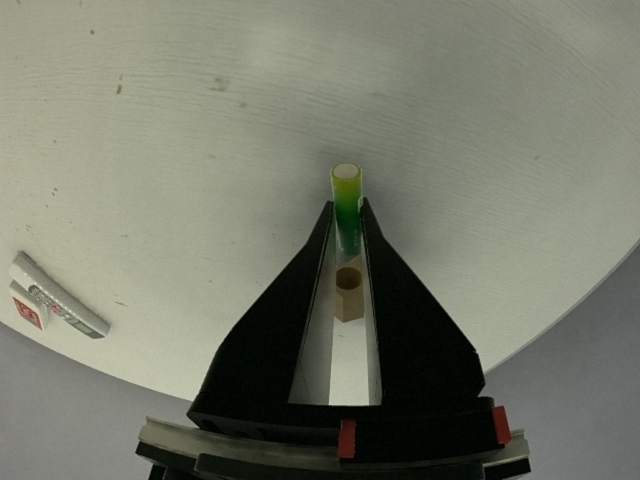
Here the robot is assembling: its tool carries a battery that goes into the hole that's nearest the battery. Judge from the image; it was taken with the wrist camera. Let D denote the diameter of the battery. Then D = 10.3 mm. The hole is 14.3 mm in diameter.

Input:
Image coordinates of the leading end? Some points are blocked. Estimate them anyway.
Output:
(351, 248)

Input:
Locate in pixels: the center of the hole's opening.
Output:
(348, 278)

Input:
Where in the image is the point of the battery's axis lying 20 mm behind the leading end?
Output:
(349, 218)

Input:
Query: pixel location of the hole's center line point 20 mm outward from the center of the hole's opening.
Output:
(348, 250)

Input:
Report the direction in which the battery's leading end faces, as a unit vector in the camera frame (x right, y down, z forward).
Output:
[0.12, 0.59, 0.80]

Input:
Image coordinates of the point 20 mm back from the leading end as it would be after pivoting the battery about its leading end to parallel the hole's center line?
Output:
(351, 212)

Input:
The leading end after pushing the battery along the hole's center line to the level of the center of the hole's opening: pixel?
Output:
(350, 280)

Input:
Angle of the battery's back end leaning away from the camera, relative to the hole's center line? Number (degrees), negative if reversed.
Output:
-9

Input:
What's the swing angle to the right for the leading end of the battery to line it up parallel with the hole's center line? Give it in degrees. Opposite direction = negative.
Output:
-3

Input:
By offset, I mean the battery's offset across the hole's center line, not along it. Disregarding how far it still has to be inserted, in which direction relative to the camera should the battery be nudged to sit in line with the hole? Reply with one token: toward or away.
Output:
away

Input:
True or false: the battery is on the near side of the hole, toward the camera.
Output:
True

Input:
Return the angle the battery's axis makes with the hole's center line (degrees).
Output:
10
